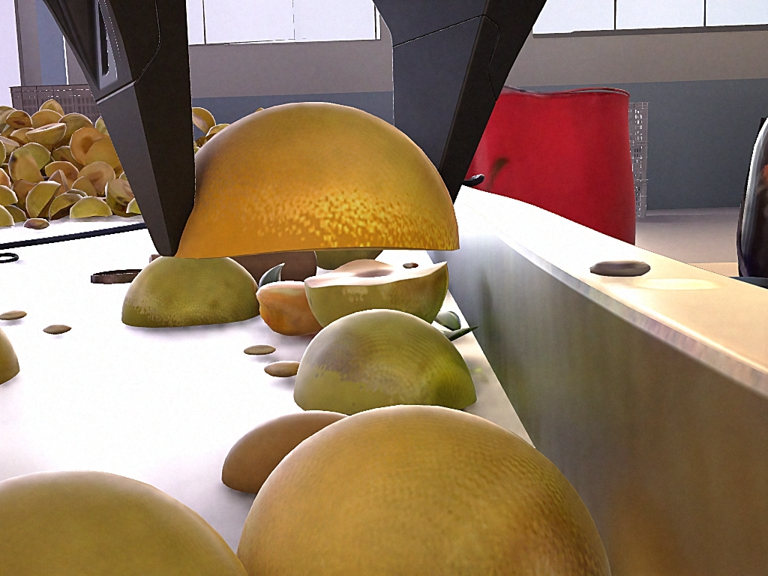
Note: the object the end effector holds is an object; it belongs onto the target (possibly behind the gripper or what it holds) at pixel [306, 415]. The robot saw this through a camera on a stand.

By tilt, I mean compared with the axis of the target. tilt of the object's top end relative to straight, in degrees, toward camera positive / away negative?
-4°
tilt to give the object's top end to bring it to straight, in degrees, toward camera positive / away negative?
+4°
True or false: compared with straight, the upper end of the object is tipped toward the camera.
False
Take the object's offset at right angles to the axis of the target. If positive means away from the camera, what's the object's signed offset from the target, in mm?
+3.0 mm
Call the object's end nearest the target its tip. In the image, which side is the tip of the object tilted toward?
Left
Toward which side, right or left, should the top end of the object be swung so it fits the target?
left
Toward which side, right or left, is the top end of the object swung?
right
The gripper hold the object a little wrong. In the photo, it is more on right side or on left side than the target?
Right side
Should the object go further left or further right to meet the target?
left
